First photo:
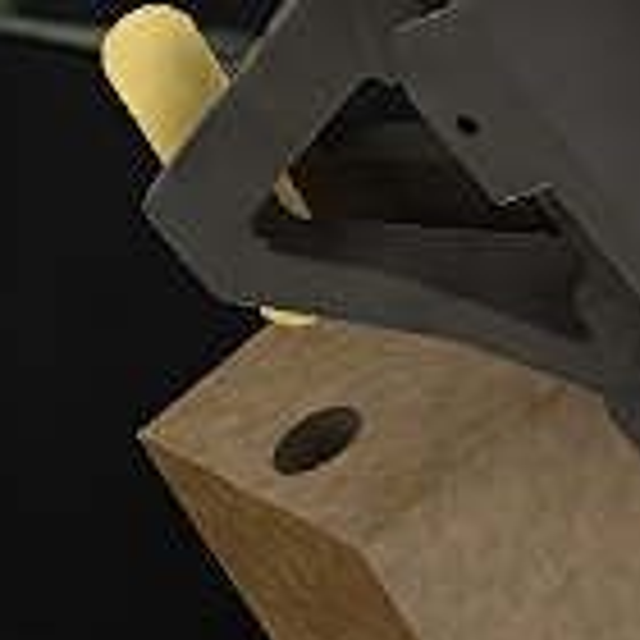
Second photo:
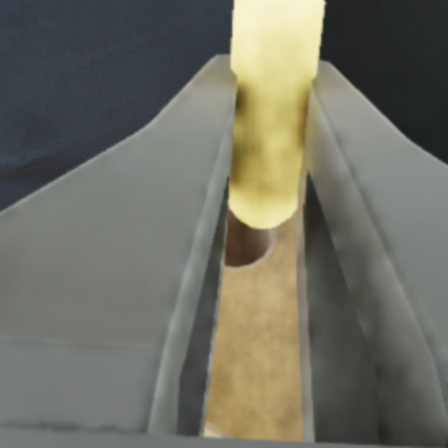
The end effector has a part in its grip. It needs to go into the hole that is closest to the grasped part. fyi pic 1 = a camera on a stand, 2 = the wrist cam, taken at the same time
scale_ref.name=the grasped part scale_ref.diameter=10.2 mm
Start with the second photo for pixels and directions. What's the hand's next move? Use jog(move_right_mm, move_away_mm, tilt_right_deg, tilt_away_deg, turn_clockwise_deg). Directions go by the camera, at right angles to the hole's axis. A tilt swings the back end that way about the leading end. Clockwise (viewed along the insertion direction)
jog(-3.6, 6.8, -1, 0, 0)
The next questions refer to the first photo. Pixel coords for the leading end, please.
[314, 309]
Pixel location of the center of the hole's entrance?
[316, 440]
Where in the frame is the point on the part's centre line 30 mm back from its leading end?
[176, 91]
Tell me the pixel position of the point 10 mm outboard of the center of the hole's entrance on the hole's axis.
[271, 370]
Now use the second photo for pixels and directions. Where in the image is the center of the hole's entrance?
[234, 232]
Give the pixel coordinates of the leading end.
[261, 209]
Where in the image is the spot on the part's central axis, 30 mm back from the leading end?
[276, 42]
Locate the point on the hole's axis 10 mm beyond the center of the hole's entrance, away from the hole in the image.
[236, 187]
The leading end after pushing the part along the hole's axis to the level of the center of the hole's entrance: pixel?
[257, 276]
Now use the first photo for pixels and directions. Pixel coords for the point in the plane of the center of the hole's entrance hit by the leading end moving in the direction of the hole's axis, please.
[380, 412]
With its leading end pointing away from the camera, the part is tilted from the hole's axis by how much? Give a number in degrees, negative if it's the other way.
-1
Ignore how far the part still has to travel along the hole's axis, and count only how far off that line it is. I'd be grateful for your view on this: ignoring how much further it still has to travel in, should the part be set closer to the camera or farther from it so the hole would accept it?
farther
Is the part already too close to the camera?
Yes
